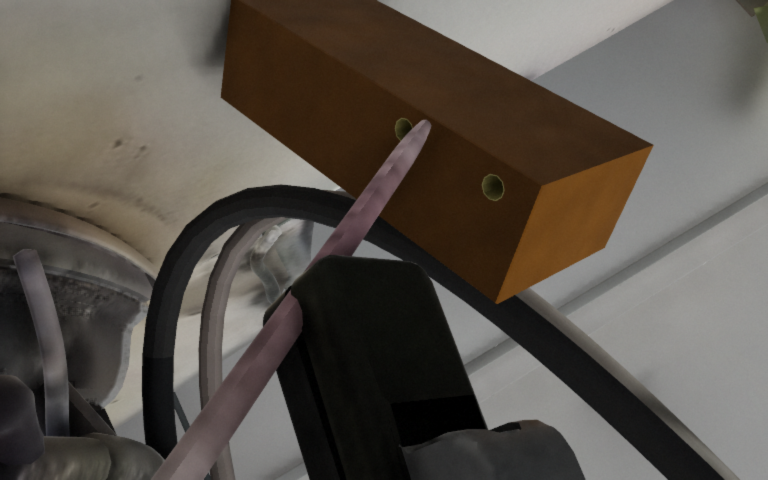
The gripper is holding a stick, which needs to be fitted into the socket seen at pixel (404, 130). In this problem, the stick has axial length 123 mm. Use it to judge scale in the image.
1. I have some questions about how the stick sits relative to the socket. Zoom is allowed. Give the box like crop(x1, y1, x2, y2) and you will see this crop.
crop(280, 20, 530, 270)
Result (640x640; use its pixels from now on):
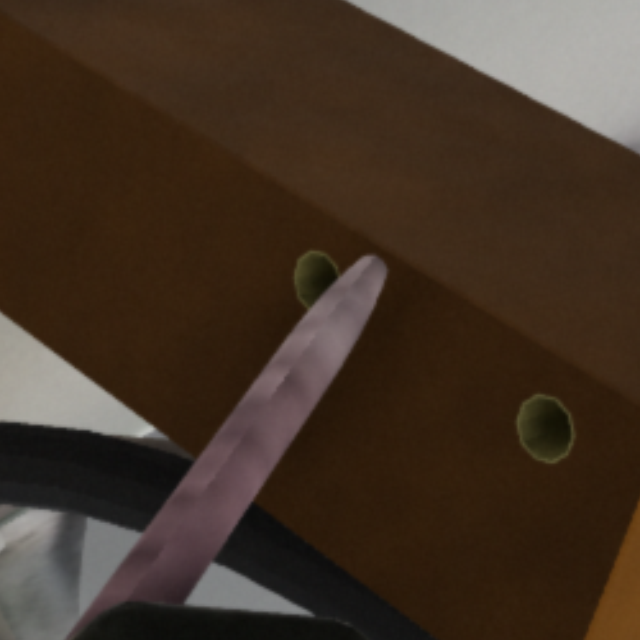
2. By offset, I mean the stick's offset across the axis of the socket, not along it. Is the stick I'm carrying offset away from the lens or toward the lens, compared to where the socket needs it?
It's offset toward the lens.
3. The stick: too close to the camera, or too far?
Too close
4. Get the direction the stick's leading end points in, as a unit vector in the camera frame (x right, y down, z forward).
[0.32, -0.52, 0.79]
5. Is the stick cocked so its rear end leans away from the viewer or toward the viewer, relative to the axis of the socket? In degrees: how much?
toward, 21°
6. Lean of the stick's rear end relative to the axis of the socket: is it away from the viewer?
no
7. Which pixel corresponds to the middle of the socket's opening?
(317, 282)
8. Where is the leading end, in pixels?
(371, 270)
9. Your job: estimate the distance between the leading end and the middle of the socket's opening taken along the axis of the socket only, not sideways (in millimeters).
5.2 mm
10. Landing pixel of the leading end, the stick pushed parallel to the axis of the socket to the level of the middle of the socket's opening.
(414, 260)
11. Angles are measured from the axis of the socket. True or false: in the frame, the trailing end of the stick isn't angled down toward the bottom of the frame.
False
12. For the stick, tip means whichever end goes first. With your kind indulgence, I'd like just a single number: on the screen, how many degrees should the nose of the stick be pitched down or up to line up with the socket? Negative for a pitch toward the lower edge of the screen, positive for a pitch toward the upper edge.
-19°
